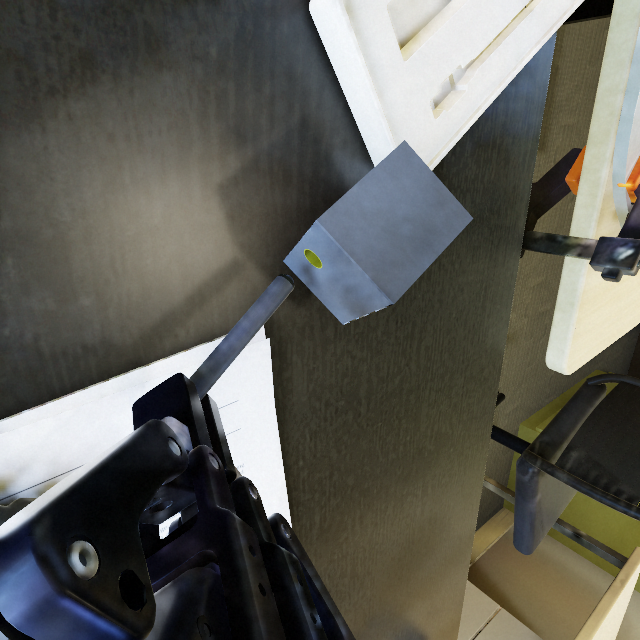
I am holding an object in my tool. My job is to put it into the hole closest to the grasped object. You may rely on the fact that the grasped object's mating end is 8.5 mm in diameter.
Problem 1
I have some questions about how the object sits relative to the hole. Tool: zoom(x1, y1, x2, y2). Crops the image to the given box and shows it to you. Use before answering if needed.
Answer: zoom(220, 230, 330, 340)
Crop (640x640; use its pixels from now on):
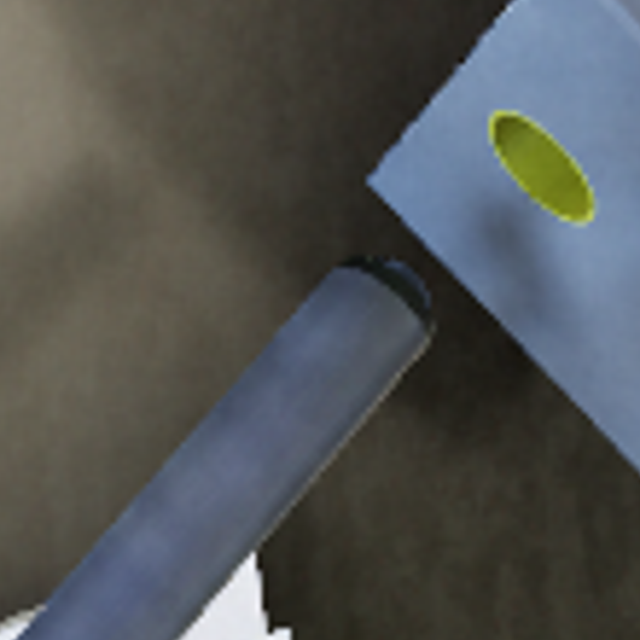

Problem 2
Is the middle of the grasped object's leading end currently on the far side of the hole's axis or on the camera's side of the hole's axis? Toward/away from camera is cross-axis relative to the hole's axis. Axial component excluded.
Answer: far side

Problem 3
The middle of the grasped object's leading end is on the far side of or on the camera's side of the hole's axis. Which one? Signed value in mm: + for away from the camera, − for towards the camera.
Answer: 6

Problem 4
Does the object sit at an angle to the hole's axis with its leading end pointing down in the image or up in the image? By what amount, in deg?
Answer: up, 5.9°

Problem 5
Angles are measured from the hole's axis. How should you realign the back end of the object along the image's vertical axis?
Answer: Tilt it up

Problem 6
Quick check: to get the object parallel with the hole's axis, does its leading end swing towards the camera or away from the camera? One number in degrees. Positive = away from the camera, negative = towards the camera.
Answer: -5.4

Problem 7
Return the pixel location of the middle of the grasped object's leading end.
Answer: (407, 274)

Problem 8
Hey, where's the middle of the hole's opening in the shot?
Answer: (541, 167)

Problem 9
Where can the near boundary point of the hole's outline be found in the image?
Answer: (561, 149)

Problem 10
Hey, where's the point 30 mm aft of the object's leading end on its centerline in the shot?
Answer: (144, 586)

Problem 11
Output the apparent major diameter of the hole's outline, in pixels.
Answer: 134 px

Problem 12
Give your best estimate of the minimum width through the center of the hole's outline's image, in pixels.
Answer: 53 px

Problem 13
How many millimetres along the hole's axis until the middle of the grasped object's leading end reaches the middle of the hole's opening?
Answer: 11 mm

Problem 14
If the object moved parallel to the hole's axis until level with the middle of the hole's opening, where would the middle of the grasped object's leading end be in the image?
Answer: (508, 179)

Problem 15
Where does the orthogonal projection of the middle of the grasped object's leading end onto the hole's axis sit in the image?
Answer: (438, 265)

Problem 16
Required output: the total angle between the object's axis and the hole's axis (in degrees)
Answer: 8.0°
